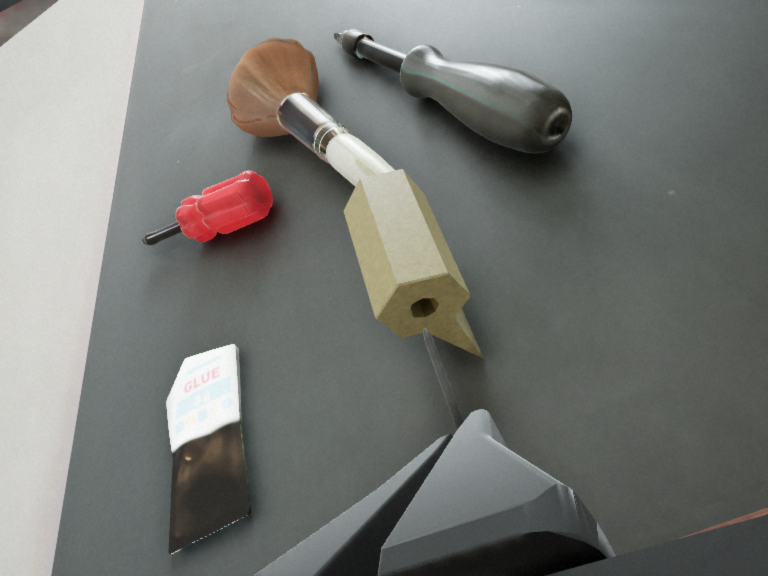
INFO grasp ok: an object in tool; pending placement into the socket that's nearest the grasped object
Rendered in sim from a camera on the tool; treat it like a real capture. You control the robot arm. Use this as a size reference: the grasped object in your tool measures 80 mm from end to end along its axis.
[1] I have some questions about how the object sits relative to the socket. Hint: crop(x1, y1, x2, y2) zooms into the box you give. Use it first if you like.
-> crop(330, 260, 520, 450)
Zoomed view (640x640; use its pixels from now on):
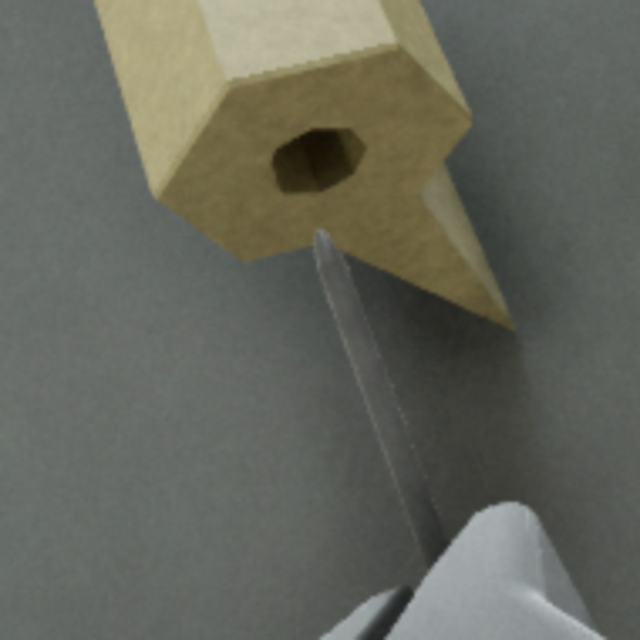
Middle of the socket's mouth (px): (316, 161)
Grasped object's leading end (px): (318, 230)
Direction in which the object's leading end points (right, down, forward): [-0.29, -0.86, 0.43]
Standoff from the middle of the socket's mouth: 9.6 mm
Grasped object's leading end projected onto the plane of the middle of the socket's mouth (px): (283, 133)
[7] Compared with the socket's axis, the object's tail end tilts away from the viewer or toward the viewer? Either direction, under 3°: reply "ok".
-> Away
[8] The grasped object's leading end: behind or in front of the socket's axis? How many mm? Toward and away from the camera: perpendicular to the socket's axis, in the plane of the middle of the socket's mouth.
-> In front, 4.9 mm
